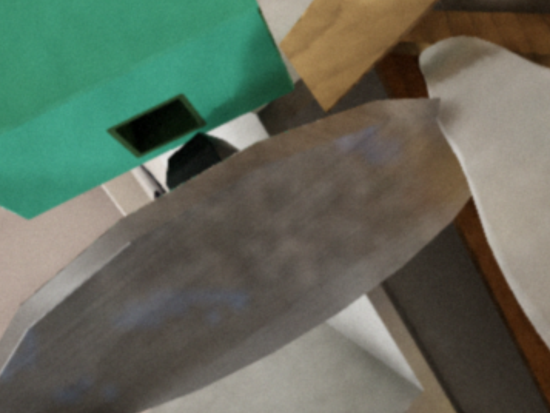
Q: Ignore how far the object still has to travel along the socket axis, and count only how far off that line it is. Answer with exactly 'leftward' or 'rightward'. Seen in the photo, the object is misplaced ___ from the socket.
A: rightward
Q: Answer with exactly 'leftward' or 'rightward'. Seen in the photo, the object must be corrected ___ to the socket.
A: leftward
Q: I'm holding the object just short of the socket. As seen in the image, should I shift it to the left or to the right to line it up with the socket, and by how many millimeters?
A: To the left, 4 mm
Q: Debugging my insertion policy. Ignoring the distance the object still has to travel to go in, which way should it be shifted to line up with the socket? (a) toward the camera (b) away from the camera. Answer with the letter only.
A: a
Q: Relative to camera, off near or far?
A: Far
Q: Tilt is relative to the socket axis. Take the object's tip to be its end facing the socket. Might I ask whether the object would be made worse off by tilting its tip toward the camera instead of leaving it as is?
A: No
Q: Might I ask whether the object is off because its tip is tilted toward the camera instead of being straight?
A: No
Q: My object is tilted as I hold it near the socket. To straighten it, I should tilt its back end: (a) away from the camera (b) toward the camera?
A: a
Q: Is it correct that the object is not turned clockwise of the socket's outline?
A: Yes
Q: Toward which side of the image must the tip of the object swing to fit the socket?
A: Right
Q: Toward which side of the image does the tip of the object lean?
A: Left
